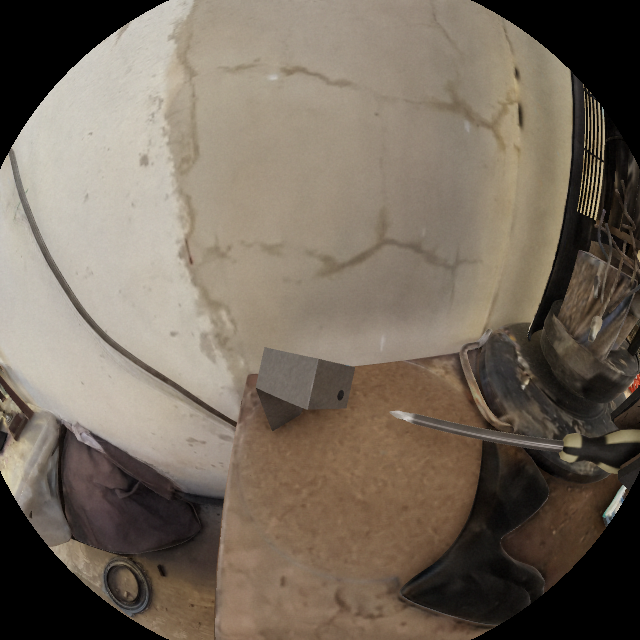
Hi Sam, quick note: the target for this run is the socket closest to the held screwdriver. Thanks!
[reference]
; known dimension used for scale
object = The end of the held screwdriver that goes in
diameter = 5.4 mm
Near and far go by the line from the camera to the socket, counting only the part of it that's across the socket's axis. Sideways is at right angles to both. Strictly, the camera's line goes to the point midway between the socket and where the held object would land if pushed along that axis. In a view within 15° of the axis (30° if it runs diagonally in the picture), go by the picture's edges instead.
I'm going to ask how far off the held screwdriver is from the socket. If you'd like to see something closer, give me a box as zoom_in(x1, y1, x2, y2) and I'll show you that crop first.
zoom_in(330, 340, 460, 470)
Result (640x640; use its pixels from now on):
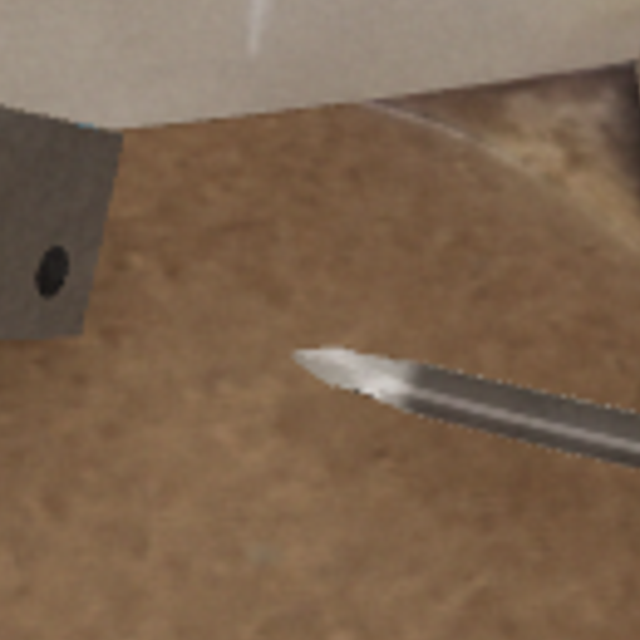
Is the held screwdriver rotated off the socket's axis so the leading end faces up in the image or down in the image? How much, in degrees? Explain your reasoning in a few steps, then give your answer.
Leading end at [294, 355]
30 mm back along its center line: [562, 423]
If it were straight, that would be at [563, 416]
The difference has a component of 7.1 px down in the image
At about 10.23 px/mm, that's 7.1 / 10.23 = 0.7 mm
Its back end leans asin(0.7 / 30) = 1° that way, so its leading end points up in the image
Final answer: Up, 1 deg
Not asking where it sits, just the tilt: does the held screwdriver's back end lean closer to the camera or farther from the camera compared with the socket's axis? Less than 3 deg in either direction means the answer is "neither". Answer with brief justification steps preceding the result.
If it were straight, the held screwdriver would be seen about 69° from end-on
It's seen about 70° from end-on
Its back end leans 70 - 69 = 1° farther from the camera, so its leading end points closer to the camera
Final answer: neither
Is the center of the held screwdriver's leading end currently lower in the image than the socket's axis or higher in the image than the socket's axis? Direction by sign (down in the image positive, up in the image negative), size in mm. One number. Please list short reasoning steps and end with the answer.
Leading end at [294, 355], socket at [52, 272]
Gap along the axis ≈ 32.6 mm
Pushed straight in, it lands at [51, 287]
Its miss has a component of 15.4 px down in the image
Scale that way ≈ 8.21 px/mm
Offset = 15.4 / 8.21 = 1.9 mm
Final answer: 1.9
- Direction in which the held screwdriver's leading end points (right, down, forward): [-0.75, -0.08, 0.66]
